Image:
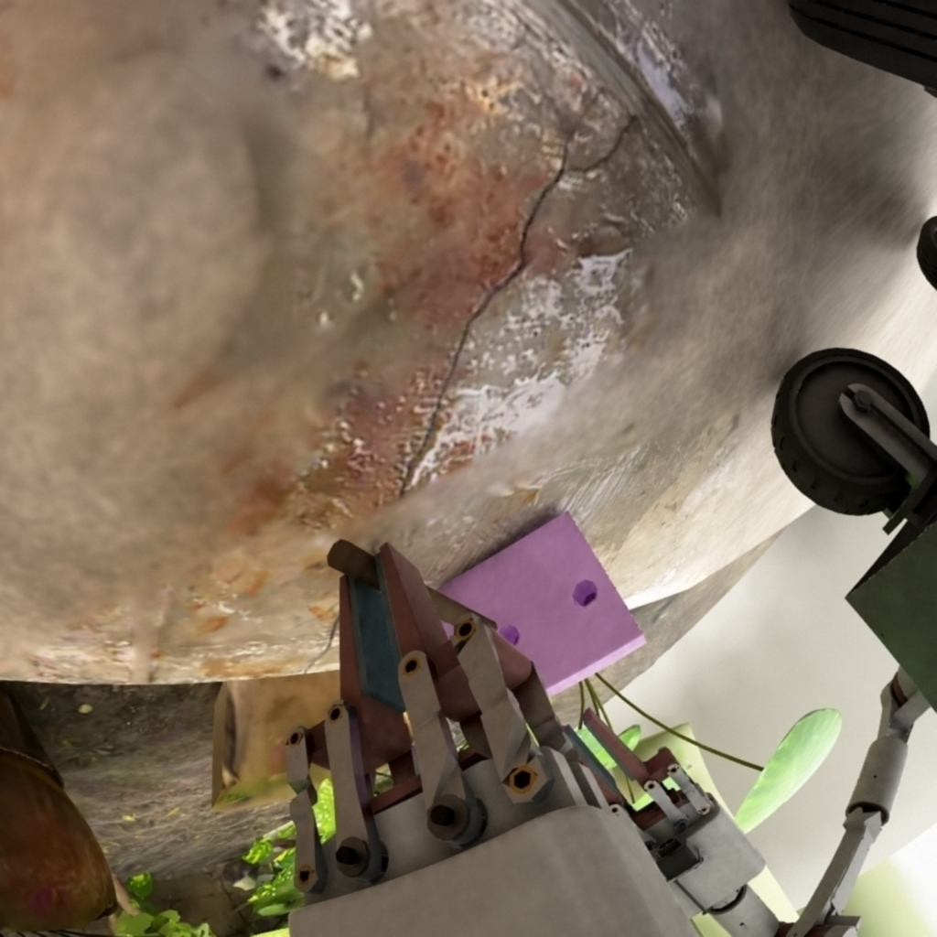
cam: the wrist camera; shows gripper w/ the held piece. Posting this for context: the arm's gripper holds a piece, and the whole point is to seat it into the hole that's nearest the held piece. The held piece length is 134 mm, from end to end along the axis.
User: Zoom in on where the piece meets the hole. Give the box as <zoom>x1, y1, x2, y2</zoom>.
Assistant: <zoom>450, 590, 550, 690</zoom>
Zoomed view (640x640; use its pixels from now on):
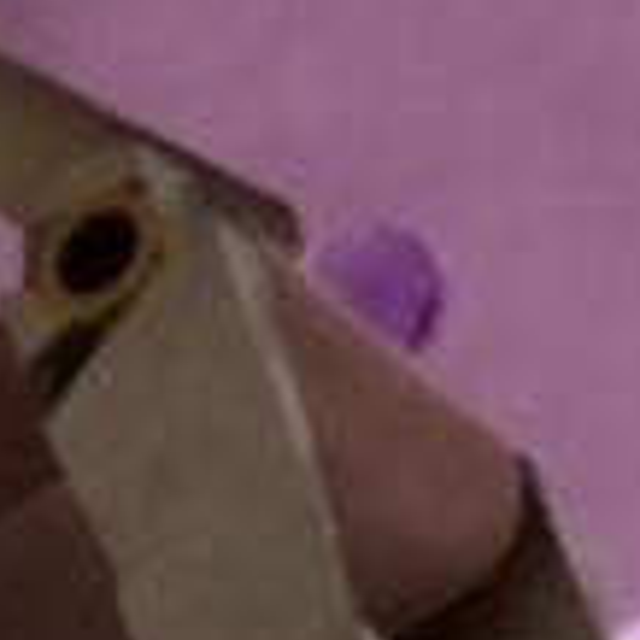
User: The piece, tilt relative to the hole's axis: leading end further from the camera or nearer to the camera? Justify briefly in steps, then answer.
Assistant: If it were straight, the piece would be seen about 23° from end-on
It's seen about 27° from end-on
Its tail end leans 27 - 23 = 4° further from the camera, so its leading end points nearer to the camera
=> Nearer
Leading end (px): (246, 254)
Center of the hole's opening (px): (362, 304)
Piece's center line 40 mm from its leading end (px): (43, 157)
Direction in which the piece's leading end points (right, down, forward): [0.44, 0.47, 0.76]
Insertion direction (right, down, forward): [0.39, 0.46, 0.80]
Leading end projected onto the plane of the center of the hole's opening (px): (361, 307)
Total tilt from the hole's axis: 3°
